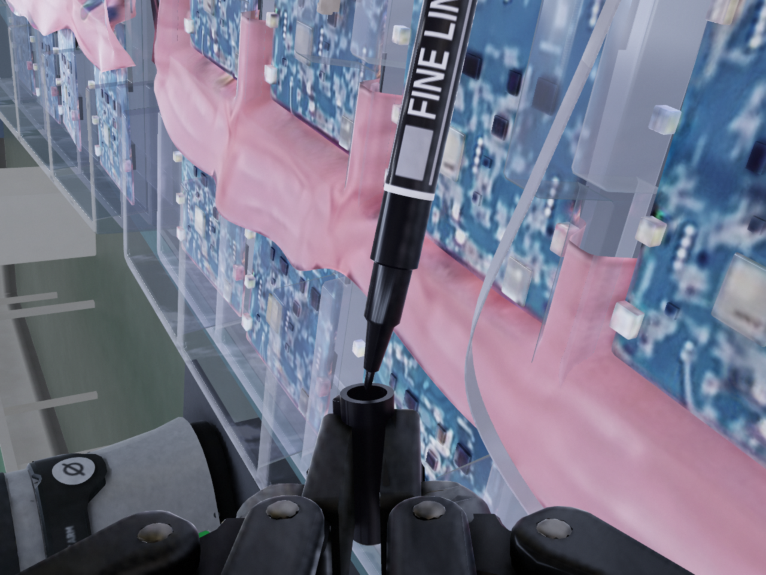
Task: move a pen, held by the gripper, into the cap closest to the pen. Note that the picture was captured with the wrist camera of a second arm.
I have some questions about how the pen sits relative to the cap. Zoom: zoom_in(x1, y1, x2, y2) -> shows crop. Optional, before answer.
zoom_in(240, 240, 450, 450)
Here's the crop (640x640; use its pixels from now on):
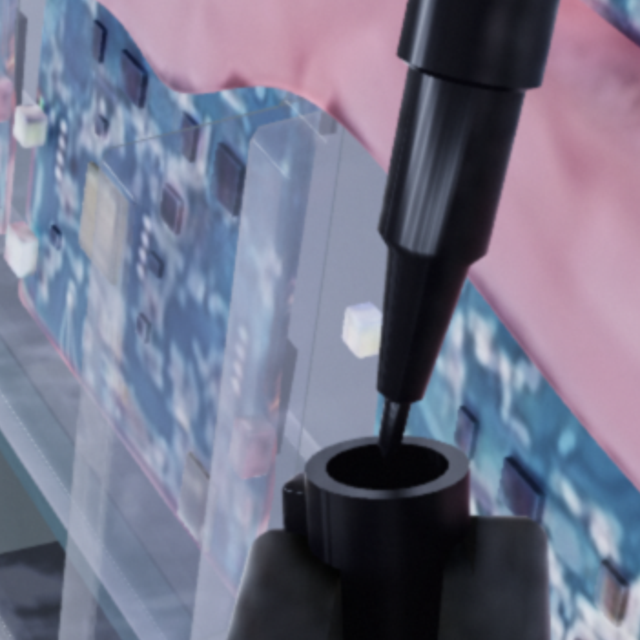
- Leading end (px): (386, 456)
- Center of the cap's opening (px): (387, 467)
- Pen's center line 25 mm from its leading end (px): (464, 91)
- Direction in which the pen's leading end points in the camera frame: [-0.21, 0.96, 0.18]
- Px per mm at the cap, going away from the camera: 6.1
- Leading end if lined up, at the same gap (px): (387, 459)
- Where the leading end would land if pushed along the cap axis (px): (386, 464)
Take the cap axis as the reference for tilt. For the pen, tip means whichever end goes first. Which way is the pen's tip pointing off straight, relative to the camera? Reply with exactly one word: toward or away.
toward
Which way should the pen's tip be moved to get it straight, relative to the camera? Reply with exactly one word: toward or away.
away
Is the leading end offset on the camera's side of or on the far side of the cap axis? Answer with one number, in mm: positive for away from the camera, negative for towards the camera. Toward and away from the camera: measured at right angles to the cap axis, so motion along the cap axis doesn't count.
0
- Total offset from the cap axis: 0 mm
